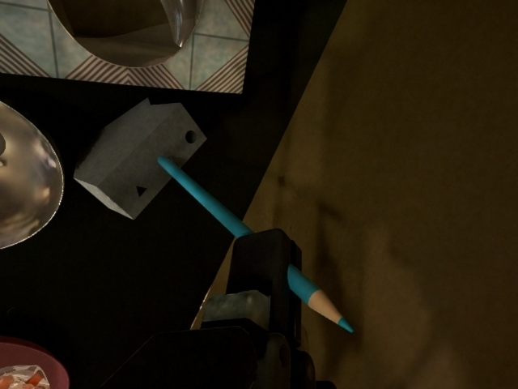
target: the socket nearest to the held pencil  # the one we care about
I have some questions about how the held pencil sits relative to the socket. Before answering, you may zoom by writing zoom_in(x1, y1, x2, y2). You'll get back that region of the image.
zoom_in(120, 110, 220, 210)
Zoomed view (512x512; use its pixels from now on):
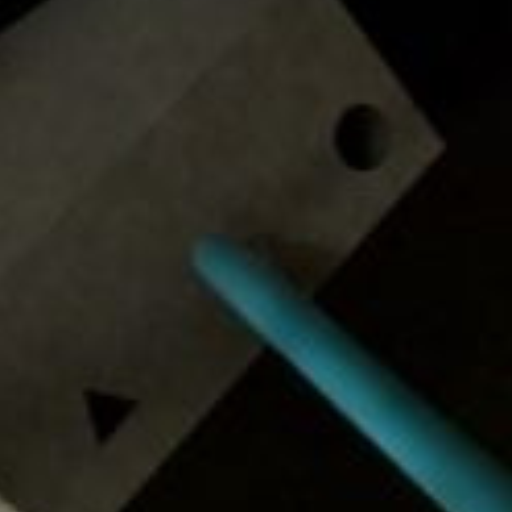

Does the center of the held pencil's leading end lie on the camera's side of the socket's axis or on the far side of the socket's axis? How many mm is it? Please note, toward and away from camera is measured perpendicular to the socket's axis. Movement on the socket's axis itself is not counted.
5.3 mm to the camera's side

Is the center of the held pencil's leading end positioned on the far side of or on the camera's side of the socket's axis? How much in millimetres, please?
5.3 mm to the camera's side

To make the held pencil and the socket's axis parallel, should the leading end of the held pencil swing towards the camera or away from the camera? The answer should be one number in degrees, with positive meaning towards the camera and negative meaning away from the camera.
8

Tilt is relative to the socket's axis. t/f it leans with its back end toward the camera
true

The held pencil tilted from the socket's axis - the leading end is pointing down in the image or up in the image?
up
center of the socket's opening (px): (241, 269)
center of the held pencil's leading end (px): (215, 253)
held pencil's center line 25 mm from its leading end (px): (279, 311)
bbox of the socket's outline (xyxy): [209, 233, 273, 304]
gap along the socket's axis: 2.0 mm
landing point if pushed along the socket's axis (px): (208, 252)
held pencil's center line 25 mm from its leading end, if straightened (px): (314, 269)
